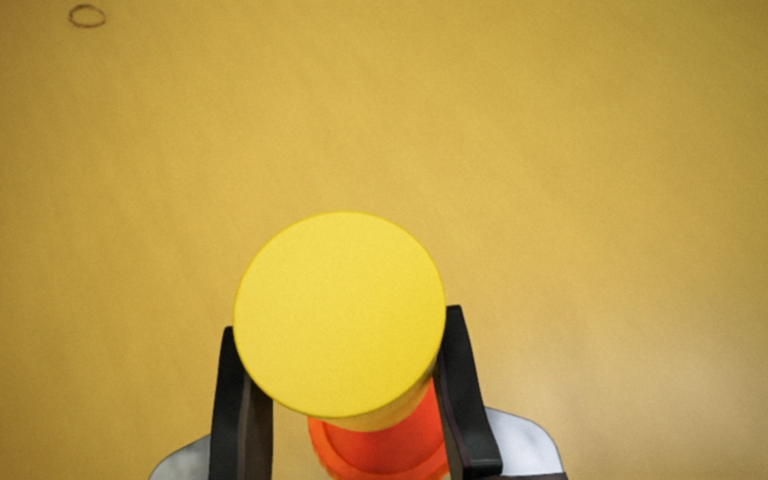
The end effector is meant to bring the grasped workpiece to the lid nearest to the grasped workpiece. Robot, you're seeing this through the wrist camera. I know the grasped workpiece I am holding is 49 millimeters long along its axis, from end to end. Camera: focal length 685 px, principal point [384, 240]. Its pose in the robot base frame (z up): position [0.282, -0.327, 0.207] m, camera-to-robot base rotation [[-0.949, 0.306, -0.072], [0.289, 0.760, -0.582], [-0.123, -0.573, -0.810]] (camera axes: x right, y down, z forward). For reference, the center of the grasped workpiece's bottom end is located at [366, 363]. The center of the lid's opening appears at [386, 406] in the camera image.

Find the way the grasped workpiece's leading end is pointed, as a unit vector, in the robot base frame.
[-0.03, -0.21, -0.98]

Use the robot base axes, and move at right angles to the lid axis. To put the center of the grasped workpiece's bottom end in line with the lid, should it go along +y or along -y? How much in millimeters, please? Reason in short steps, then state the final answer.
Move right ≈ 1.5 mm, along [-1.00, -0.01, 0.00]
Move to the far side ≈ 0.5 mm, along [0.01, -1.00, 0.00]
y: 1.5 × -0.01 + 0.5 × -1.0 = -0.5 mm
Final answer: 0.5 mm -y

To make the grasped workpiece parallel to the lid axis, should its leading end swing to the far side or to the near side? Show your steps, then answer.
If it were straight, the grasped workpiece would be seen about 26° from end-on
It's seen about 14° from end-on
Its back end leans 26 - 14 = 12° to the near side, so its leading end points to the far side
Final answer: Near side

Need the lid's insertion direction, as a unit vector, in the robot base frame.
[0.00, 0.00, -1.00]

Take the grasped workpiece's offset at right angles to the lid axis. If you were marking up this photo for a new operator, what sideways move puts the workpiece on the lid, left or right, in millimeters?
Right, 1.5 mm

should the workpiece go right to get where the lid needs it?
yes

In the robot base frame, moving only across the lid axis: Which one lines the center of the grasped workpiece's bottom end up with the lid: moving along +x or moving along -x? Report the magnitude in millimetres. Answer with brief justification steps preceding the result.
Move right ≈ 1.5 mm, along [-1.00, -0.01, 0.00]
Move to the far side ≈ 0.5 mm, along [0.01, -1.00, 0.00]
x: 1.5 × -1.0 + 0.5 × 0.01 = -1.5 mm
Final answer: 1.5 mm -x

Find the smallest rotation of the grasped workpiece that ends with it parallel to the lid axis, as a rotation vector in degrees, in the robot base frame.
[12, -2, 0]
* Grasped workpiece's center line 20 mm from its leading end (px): [356, 344]
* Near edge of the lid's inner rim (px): [407, 469]
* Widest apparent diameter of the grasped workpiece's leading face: 135 px
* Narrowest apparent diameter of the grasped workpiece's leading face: 130 px
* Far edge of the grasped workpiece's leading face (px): [346, 304]
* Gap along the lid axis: 32.0 mm
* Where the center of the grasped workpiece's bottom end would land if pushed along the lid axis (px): [381, 409]
